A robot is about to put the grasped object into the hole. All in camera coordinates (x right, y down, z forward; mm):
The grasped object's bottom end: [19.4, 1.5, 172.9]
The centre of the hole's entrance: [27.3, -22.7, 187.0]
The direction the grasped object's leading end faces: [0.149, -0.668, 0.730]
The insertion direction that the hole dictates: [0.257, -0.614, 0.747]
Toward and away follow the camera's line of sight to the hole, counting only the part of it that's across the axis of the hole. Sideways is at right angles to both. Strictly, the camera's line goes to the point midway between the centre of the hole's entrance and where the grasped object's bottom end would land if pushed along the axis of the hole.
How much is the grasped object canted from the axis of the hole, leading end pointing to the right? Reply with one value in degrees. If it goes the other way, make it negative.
-7
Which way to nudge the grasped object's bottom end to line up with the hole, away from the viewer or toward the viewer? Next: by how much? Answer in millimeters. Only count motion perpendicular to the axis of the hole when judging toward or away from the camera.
toward, 9.8 mm
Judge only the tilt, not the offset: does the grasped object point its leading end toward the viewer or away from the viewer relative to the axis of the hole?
toward
